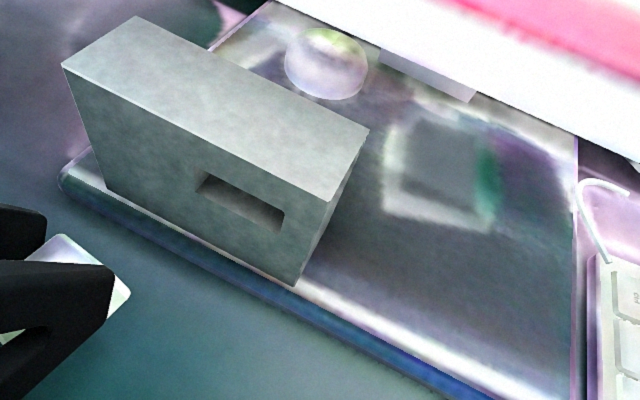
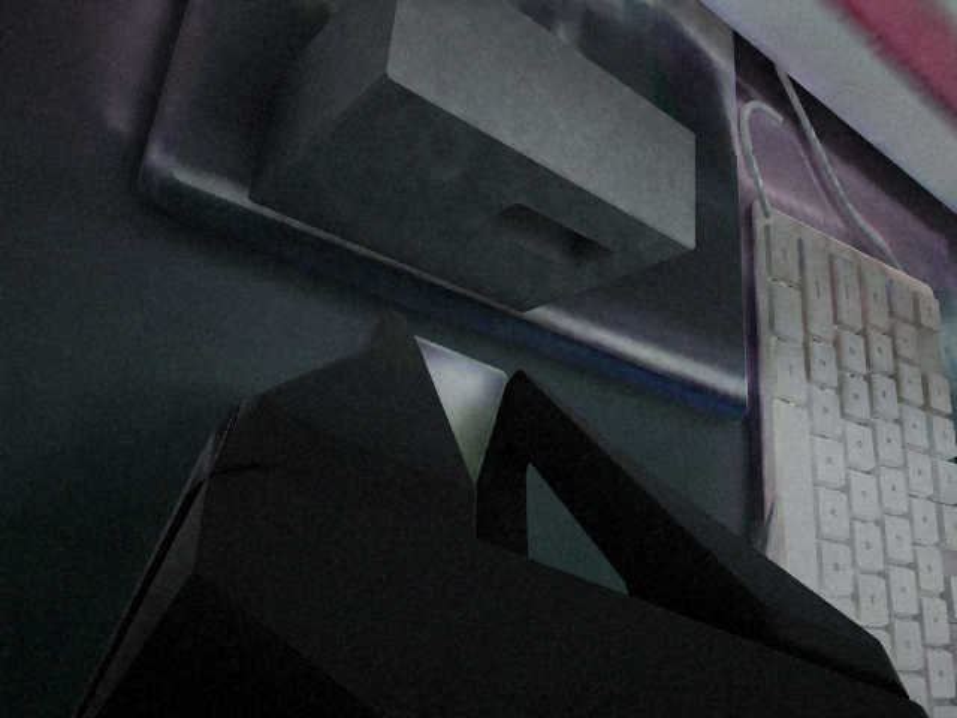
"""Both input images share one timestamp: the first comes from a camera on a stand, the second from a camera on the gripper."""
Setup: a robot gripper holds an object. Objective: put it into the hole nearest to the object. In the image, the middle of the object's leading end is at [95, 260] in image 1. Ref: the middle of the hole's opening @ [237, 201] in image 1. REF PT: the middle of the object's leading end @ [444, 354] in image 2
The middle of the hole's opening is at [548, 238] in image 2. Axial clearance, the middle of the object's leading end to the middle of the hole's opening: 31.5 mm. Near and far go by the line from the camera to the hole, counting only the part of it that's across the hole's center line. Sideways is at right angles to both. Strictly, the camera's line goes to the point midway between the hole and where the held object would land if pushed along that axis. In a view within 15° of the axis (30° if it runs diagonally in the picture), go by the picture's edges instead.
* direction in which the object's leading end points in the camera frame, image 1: [0.58, -0.66, 0.49]
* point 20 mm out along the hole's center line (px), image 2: [542, 326]
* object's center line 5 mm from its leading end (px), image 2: [436, 379]
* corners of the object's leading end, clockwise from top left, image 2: [388, 322], [511, 372], [496, 384], [379, 337]
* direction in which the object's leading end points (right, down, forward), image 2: [0.29, -0.89, 0.35]
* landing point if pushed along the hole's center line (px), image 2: [461, 206]
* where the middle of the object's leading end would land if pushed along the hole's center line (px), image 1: [175, 175]
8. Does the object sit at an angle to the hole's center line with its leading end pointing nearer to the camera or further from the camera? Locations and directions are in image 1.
nearer
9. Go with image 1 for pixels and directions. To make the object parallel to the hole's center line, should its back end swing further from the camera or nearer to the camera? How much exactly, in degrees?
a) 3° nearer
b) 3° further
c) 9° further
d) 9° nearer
d
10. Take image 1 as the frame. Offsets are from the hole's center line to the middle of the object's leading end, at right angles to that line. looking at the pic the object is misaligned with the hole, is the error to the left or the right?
to the left
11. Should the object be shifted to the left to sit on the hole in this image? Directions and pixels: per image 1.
No
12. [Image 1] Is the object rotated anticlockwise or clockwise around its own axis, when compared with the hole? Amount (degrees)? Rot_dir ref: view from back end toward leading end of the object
anticlockwise, 21°
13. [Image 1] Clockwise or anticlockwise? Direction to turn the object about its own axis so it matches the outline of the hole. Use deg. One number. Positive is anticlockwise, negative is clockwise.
-21
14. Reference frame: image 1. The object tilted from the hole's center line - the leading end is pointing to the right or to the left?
right
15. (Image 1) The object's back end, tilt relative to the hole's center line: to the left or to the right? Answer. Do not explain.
left
